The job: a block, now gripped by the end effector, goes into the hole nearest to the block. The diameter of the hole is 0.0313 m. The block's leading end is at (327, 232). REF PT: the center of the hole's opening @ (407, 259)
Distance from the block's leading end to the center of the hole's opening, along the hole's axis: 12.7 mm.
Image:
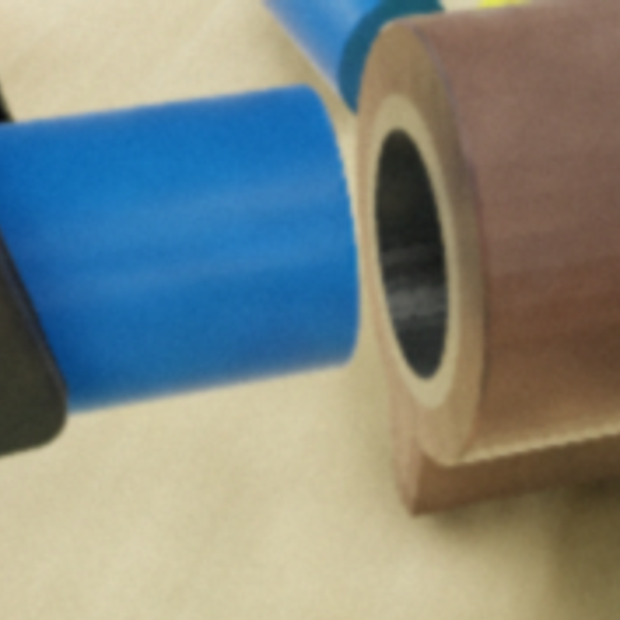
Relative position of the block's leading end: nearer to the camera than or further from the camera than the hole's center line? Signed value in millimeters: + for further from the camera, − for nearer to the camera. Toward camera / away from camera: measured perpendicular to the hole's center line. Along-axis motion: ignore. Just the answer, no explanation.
-15.0

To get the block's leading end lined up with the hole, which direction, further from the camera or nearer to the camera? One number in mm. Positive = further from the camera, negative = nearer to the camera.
15.0

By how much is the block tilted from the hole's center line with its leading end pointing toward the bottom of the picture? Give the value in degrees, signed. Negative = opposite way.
0
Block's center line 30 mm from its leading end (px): (47, 276)
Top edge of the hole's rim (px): (391, 129)
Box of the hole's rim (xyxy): [374, 127, 448, 380]
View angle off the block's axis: 79°
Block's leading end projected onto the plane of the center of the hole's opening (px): (439, 215)
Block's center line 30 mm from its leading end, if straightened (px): (47, 277)
